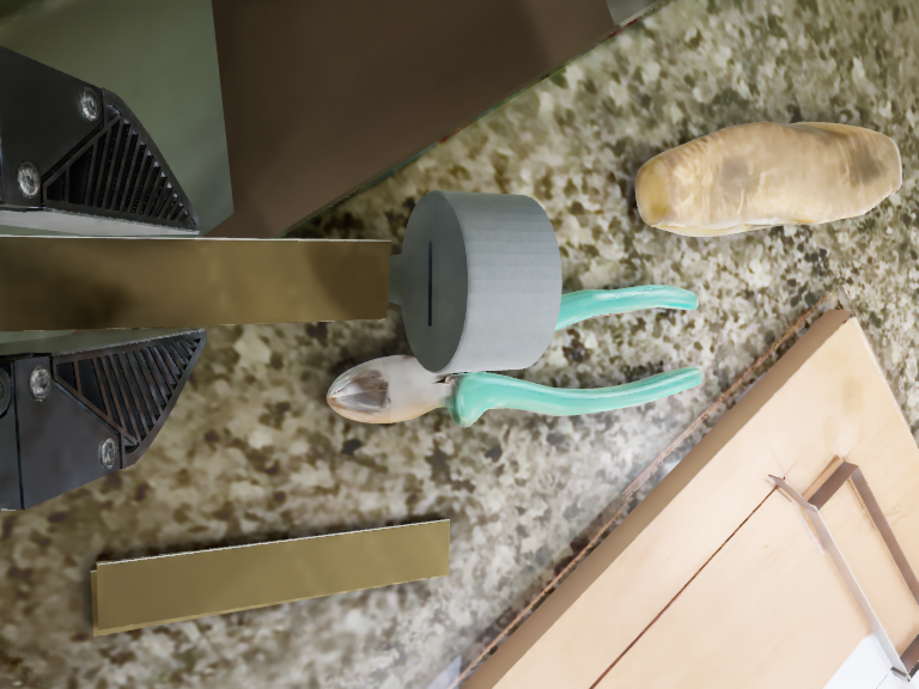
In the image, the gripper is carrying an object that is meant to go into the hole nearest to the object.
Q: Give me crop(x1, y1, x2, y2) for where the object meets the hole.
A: crop(90, 60, 480, 450)
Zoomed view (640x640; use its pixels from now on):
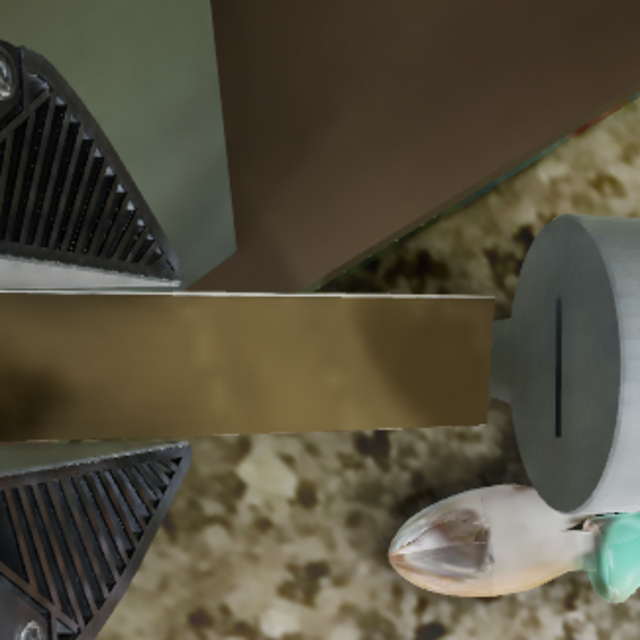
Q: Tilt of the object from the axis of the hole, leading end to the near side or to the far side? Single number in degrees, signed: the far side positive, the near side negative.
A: 0
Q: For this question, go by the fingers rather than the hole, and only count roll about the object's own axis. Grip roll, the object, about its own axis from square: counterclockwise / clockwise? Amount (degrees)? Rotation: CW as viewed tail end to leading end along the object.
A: Clockwise, 14°
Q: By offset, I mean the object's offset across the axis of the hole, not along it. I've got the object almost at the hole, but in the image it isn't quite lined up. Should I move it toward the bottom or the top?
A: bottom
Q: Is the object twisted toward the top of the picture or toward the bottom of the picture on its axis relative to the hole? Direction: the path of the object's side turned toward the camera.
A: Down
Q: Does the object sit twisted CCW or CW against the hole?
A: It sits twisted 12° CW.
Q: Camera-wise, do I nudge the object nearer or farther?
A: nearer
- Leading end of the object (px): (490, 361)
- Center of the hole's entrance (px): (558, 366)
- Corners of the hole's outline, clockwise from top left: (556, 295), (562, 295), (560, 438), (555, 436)
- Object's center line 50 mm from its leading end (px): (198, 363)
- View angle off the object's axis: 70°
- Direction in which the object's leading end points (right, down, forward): [0.91, -0.04, 0.42]
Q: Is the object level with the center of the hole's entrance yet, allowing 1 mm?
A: No
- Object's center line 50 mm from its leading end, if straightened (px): (198, 361)
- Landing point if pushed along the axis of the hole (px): (539, 361)
